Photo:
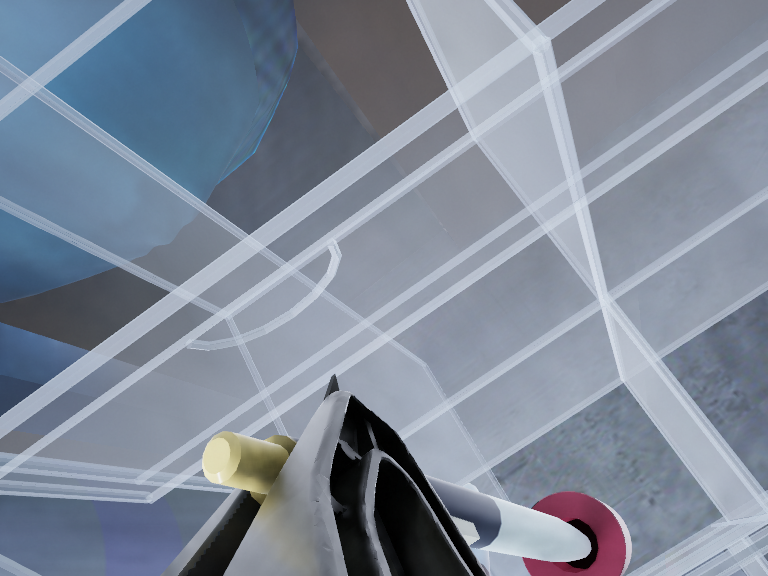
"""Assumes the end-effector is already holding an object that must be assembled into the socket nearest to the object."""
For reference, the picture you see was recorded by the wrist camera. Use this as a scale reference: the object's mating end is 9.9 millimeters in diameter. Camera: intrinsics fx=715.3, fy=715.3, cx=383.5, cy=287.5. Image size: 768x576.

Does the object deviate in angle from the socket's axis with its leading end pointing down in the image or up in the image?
Down

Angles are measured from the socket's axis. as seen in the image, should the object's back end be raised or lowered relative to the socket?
it should be lowered.

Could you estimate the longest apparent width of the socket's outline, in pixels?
57 px

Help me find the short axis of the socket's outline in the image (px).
51 px

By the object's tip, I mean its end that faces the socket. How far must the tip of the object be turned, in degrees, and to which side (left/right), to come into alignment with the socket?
11 degrees, left

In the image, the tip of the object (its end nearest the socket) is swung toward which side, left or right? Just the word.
right

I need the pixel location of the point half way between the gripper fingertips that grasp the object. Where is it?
(323, 453)

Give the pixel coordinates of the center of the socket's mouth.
(571, 544)

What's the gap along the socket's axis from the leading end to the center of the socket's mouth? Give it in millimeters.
Can't tell exactly from nearly end-on: about 0 to 12 mm. A side view would settle it.

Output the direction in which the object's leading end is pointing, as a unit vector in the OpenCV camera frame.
[0.52, 0.36, 0.78]

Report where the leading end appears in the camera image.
(586, 547)

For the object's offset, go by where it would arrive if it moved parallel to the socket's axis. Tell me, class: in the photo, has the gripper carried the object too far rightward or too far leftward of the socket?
It has carried it too far rightward.

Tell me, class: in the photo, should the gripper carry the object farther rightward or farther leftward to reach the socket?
It should carry it farther leftward.

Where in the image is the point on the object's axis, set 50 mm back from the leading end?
(519, 530)

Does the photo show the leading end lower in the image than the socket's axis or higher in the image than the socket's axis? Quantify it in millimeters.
Lower, 0.8 mm

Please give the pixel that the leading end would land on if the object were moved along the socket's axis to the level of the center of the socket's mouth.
(586, 547)

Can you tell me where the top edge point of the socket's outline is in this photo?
(569, 517)
